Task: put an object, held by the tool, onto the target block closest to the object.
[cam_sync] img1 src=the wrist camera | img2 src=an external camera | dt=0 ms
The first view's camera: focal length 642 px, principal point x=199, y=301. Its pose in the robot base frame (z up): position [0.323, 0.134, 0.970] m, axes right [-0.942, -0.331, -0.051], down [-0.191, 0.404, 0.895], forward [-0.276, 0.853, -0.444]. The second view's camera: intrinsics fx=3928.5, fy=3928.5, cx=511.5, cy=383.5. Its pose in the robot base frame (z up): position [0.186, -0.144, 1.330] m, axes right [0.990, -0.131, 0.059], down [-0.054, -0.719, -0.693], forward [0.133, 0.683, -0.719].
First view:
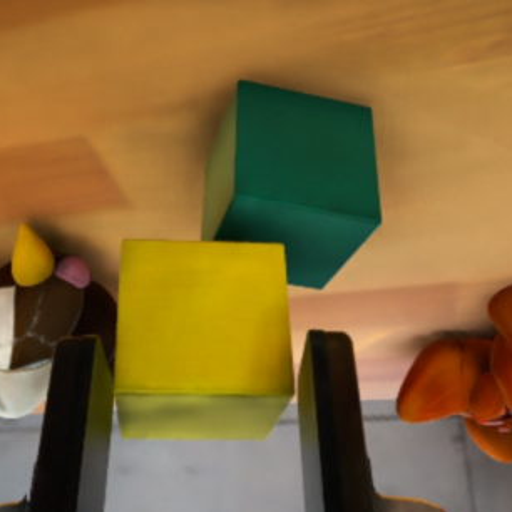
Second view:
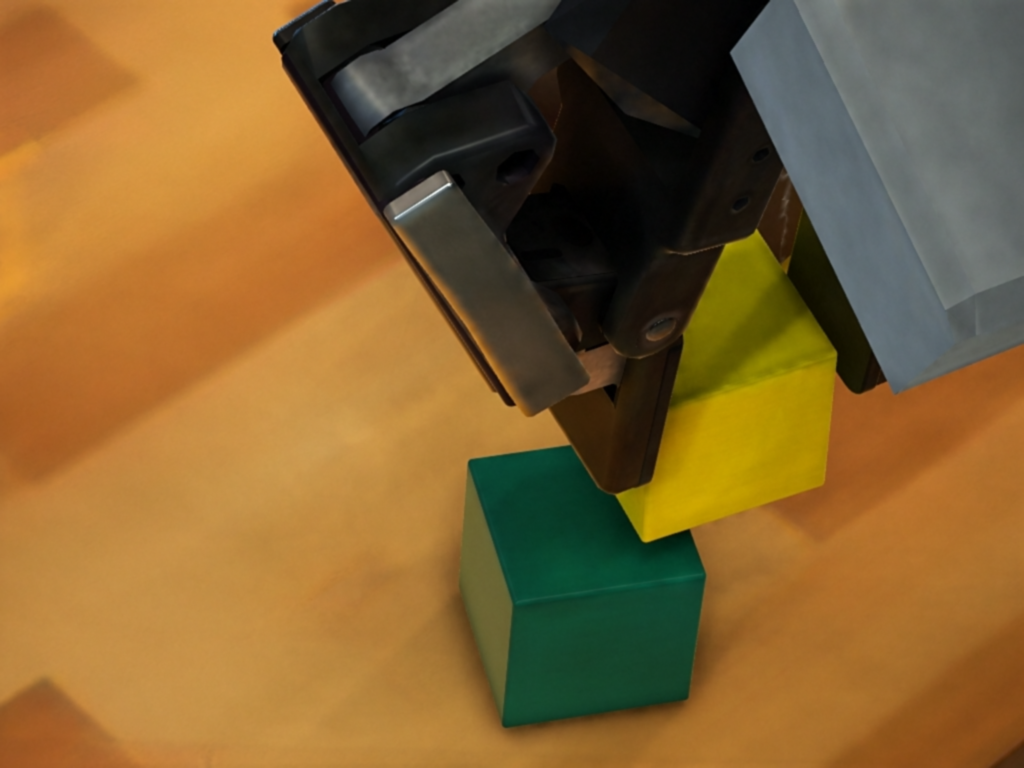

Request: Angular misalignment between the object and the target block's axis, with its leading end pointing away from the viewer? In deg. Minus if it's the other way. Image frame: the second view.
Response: 2
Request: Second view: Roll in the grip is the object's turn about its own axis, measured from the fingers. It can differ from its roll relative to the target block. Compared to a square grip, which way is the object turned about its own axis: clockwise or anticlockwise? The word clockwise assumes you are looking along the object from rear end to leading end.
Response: clockwise
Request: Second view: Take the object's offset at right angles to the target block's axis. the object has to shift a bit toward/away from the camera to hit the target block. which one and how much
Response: toward, 9.1 mm
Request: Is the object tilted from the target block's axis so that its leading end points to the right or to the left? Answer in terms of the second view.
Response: right
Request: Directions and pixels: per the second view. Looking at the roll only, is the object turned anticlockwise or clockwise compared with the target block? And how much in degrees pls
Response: 9° anticlockwise
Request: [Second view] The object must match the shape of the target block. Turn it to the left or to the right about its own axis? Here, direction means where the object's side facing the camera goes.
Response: left
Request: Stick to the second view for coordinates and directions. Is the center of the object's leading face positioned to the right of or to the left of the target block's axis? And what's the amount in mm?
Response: 14.4 mm right
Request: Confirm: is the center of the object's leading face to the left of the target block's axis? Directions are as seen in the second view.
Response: no
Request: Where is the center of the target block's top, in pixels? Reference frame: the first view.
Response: x=283, y=249
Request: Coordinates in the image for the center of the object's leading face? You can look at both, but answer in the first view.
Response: x=198, y=278
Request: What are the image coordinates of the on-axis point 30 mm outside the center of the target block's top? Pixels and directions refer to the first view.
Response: x=284, y=389
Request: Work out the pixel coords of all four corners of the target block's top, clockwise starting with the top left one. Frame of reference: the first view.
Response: x=233, y=195, x=384, y=223, x=322, y=291, x=197, y=271
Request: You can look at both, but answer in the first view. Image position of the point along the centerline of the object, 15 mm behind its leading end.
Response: x=198, y=348
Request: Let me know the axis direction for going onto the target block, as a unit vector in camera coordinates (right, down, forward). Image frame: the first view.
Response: [0.05, -0.89, 0.44]
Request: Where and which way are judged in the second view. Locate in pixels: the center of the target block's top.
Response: x=585, y=515
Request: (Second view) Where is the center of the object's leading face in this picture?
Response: x=693, y=446
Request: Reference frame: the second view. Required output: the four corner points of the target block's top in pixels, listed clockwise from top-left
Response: x=465, y=456, x=655, y=429, x=709, y=575, x=513, y=604
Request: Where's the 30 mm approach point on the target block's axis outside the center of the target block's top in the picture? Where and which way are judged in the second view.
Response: x=601, y=373
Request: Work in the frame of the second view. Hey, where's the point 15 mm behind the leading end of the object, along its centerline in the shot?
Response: x=697, y=378
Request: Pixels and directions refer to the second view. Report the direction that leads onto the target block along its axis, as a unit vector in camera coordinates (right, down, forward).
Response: [-0.06, 0.69, 0.72]
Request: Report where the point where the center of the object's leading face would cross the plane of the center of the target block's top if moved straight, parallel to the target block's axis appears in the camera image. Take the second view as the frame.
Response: x=688, y=482
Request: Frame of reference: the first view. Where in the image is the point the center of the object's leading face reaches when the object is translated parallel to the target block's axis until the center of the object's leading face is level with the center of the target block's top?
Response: x=200, y=244
